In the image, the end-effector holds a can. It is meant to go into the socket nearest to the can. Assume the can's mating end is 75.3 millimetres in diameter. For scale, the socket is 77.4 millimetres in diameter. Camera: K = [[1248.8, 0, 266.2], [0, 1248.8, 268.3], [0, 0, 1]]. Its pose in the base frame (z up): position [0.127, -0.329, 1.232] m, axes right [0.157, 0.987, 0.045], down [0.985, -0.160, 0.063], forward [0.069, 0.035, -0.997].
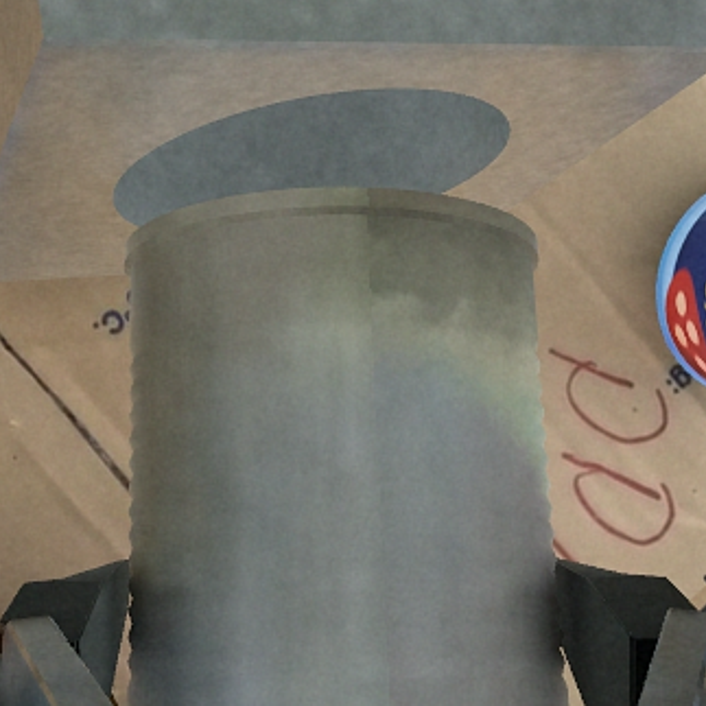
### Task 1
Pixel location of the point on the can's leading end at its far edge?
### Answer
[337, 305]
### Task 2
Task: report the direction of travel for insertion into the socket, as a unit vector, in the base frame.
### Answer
[-0.94, 0.00, -0.34]
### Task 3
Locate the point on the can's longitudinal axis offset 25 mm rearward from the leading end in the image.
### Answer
[331, 387]
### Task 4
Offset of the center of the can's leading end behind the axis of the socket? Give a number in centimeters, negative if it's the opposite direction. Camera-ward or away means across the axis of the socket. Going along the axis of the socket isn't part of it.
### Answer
-0.71
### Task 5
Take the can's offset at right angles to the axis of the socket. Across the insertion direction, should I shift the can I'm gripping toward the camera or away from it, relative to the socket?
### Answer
I should shift it away from the camera.
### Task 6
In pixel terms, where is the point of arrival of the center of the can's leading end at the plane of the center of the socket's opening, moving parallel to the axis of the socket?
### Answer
[311, 161]
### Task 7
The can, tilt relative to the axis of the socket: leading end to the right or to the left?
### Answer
Right
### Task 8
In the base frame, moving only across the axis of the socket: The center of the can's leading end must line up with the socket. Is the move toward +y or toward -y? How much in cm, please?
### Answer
0.02 cm +y
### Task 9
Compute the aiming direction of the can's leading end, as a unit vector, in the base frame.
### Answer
[-0.93, 0.16, -0.34]
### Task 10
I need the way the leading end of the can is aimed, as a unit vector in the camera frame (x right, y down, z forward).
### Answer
[0.00, -0.96, 0.28]
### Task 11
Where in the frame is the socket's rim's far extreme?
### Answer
[322, 231]
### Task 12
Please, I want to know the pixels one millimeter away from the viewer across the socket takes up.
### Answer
1.7
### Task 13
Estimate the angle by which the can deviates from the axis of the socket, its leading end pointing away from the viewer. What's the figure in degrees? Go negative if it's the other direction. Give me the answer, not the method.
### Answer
1
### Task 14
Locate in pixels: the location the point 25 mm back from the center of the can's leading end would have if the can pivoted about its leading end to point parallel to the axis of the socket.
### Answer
[353, 385]
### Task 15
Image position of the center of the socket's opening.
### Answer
[311, 174]
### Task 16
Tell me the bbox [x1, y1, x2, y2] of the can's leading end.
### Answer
[125, 186, 536, 304]
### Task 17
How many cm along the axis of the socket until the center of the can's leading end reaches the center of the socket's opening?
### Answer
1.87 cm
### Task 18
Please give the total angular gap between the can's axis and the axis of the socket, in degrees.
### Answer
9
